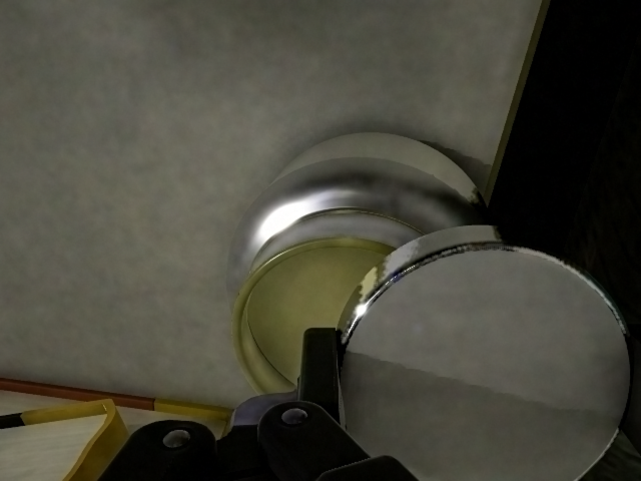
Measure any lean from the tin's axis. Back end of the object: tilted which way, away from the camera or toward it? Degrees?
Toward the camera, 11°

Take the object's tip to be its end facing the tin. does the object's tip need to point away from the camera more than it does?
no

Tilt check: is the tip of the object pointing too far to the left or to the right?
left

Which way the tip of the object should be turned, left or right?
It should be turned to the right.

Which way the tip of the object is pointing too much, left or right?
It points too much to the left.

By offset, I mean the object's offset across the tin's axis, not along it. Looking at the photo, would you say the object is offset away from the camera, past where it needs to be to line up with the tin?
No

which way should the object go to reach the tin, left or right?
left

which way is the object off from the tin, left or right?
right

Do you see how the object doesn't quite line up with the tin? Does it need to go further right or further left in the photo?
It needs to go further left.
